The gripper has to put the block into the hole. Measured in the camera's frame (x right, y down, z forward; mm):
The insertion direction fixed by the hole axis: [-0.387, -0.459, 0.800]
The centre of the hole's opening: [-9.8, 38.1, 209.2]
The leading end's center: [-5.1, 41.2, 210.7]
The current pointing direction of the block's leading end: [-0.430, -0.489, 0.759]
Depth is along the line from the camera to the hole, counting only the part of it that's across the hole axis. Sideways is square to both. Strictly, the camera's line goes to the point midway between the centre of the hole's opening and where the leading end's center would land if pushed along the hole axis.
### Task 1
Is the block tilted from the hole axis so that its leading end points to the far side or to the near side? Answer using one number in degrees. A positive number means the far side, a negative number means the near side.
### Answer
-4

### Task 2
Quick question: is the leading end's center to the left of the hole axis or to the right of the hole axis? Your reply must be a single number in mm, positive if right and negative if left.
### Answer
2.7

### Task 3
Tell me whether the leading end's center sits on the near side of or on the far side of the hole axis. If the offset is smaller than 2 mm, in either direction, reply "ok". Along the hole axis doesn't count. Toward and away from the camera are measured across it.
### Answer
Far side

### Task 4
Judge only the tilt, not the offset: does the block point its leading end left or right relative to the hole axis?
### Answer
Left
